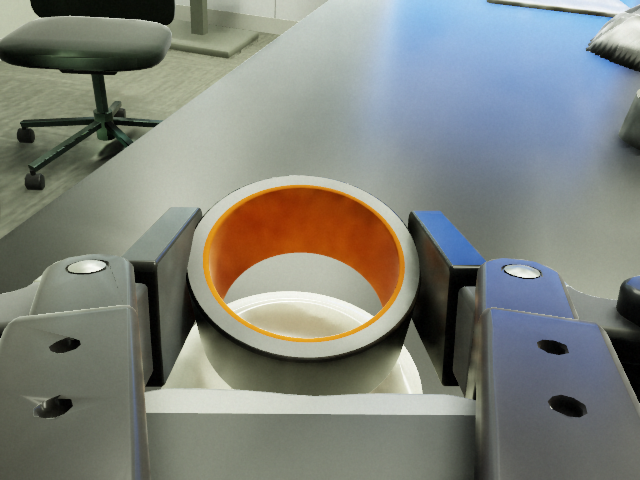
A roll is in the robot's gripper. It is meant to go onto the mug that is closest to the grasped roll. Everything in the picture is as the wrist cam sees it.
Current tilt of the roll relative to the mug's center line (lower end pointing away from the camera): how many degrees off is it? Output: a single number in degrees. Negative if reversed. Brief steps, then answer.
Lower end at [302, 316]
20 mm back along its center line: [308, 263]
If it were straight, that would be at [309, 245]
The difference has a component of 15.2 px nearer to the camera
At about 2.84 px/mm, that's 15.2 / 2.84 = 5.4 mm
Its upper end leans asin(5.4 / 20) = 16° that way, so its lower end points further from the camera
Answer: 16
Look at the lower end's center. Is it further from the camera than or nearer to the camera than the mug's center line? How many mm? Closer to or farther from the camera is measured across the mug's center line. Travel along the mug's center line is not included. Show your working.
Lower end at [302, 316], mug at [295, 367]
Gap along the axis ≈ 9.2 mm
Pushed straight on, it lands at [300, 345]
Its miss has a component of 22.6 px further from the camera
Scale that way ≈ 3.17 px/mm
Offset = 22.6 / 3.17 = 7.1 mm
Answer: 7.1 mm further
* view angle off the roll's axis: 32 deg
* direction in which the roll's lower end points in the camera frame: [-0.08, 0.65, 0.76]
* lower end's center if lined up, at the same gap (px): [297, 338]
